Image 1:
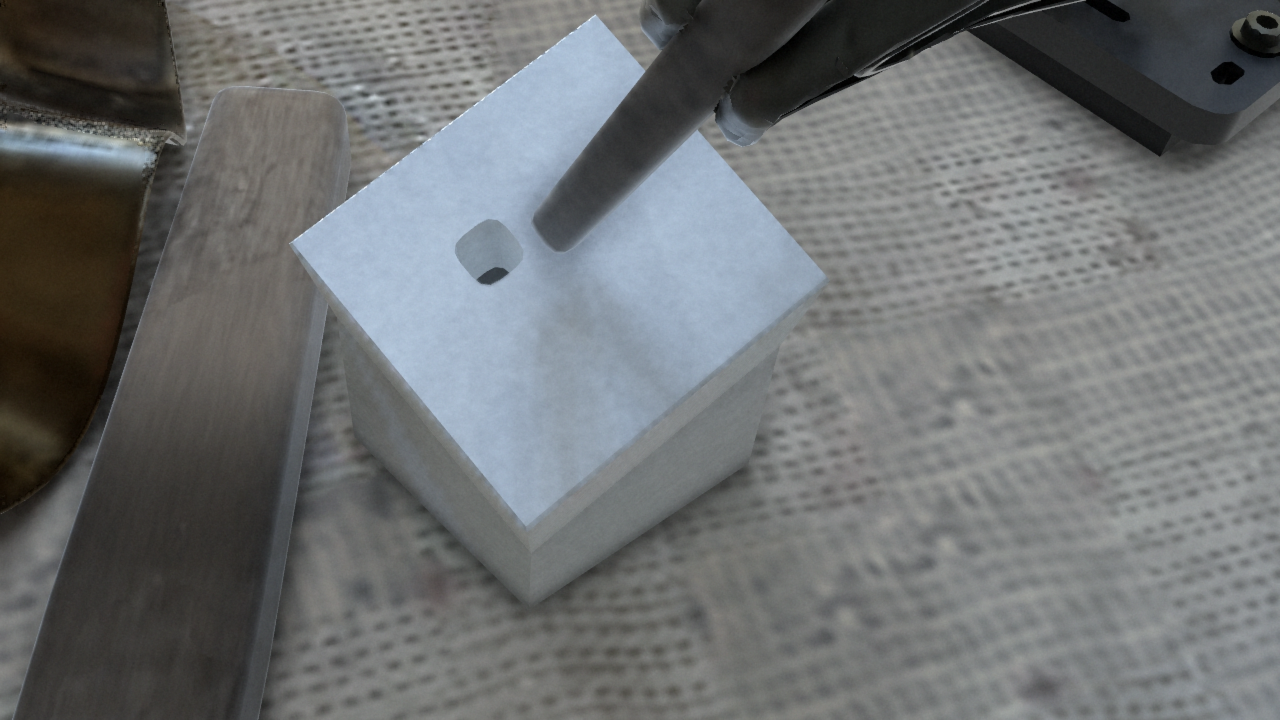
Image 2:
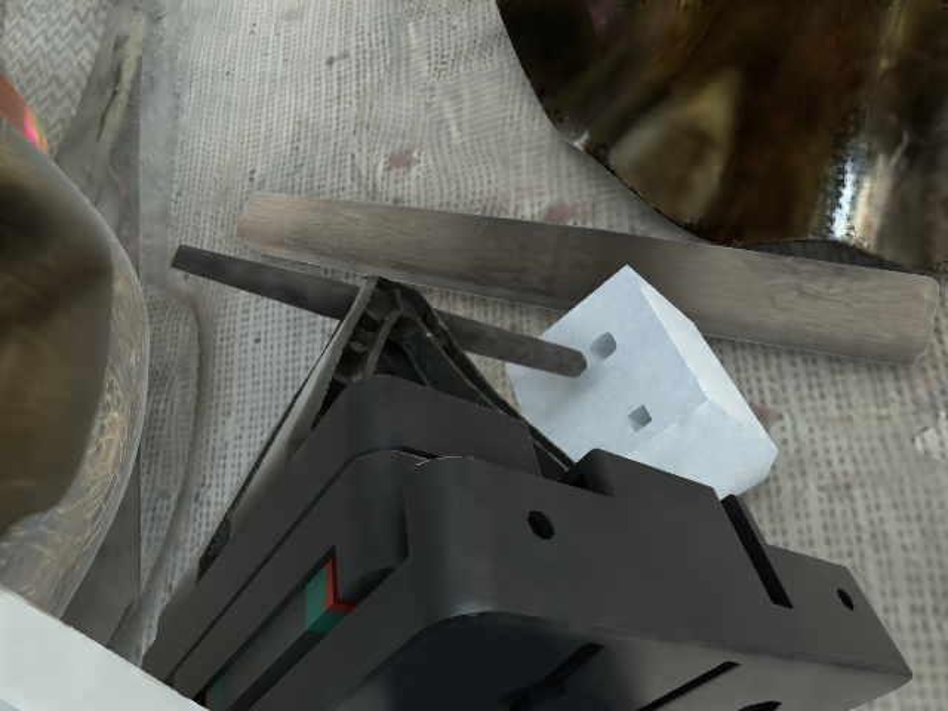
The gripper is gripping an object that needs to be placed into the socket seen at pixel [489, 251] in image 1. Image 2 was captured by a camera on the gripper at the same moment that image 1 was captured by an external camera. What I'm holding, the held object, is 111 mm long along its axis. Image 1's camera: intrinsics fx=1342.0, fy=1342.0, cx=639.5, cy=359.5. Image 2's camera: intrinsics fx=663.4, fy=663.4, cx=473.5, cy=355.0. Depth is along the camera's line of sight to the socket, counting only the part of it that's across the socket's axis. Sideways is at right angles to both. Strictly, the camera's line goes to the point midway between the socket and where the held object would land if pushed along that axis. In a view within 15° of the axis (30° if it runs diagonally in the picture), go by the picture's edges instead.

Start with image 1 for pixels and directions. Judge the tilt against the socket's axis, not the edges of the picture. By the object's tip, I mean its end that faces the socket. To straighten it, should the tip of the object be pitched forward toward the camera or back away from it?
The tip should be pitched forward toward the camera.

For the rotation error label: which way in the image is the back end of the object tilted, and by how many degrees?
Right, 11°

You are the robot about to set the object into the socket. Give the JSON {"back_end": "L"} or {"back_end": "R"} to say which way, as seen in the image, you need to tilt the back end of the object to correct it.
{"back_end": "L"}

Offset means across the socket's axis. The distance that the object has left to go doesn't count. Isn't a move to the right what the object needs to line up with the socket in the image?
No

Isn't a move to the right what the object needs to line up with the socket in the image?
No

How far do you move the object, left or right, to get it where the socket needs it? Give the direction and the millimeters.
10.0 mm left
